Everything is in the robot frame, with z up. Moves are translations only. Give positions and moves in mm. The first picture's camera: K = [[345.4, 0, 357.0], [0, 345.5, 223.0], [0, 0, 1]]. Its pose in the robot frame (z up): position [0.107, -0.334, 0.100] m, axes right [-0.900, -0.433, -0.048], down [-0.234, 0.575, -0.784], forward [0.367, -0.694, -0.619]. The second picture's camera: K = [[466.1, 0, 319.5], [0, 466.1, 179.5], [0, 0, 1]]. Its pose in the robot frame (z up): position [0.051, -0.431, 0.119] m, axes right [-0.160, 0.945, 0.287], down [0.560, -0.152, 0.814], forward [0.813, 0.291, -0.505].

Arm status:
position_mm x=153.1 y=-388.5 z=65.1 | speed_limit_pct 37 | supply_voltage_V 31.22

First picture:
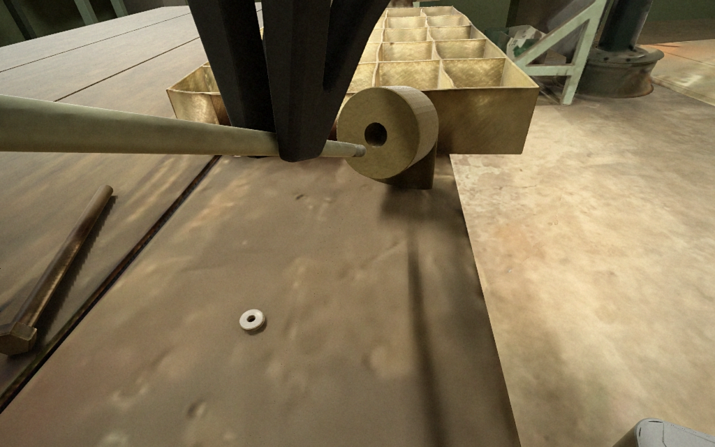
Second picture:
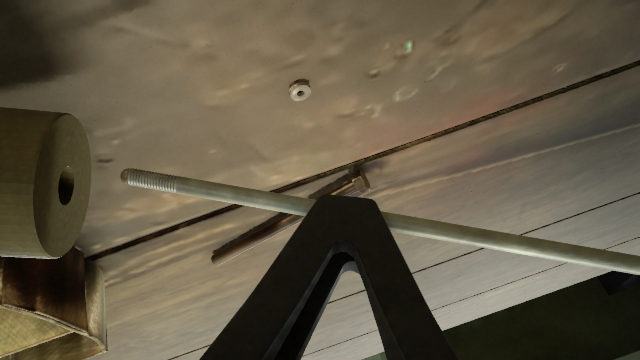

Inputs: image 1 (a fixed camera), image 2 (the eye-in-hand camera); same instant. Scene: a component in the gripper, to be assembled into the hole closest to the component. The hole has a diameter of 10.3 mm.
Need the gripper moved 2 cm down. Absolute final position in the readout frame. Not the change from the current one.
x=153.1 y=-388.5 z=45.1
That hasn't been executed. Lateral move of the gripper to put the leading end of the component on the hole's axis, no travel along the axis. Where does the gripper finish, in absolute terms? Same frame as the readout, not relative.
x=153.3 y=-389.7 z=69.4
